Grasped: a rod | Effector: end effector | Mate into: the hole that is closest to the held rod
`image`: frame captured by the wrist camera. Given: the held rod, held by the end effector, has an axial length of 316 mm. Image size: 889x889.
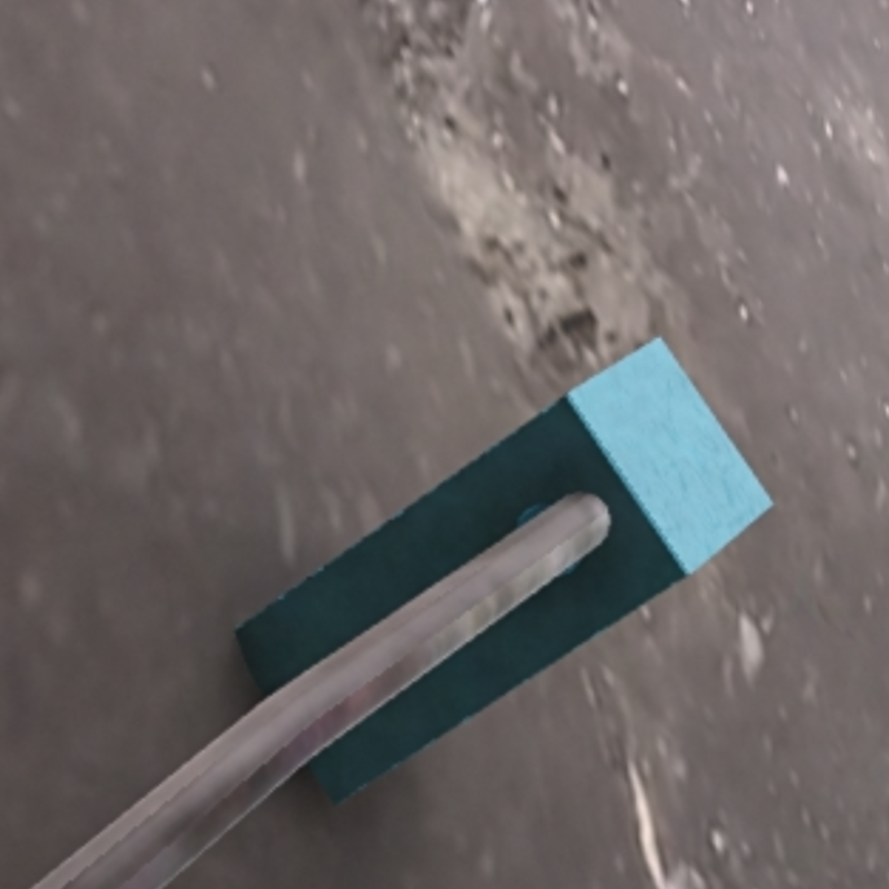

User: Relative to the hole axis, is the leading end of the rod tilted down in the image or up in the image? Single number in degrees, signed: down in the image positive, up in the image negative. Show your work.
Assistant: Leading end at (590, 514)
50 mm back along its center line: (416, 645)
If it were straight, that would be at (416, 640)
The difference has a component of 5.0 px down in the image
At about 8.34 px/mm, that's 5.0 / 8.34 = 0.6 mm
Its back end leans asin(0.6 / 50) = 1° that way, so its leading end points up in the image
Answer: -1
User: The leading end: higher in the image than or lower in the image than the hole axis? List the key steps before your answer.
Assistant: Leading end at (590, 514), hole at (549, 540)
Gap along the axis ≈ 0.0 mm
Pushed straight in, it lands at (590, 514)
Its miss has a component of 31.9 px up in the image
Scale that way ≈ 7.28 px/mm
Offset = 31.9 / 7.28 = 4.4 mm
Answer: Higher
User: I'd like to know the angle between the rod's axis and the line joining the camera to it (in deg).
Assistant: 30
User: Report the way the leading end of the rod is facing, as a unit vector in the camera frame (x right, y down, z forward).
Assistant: [0.41, -0.13, 0.90]
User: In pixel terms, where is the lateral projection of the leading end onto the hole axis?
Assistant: (549, 540)
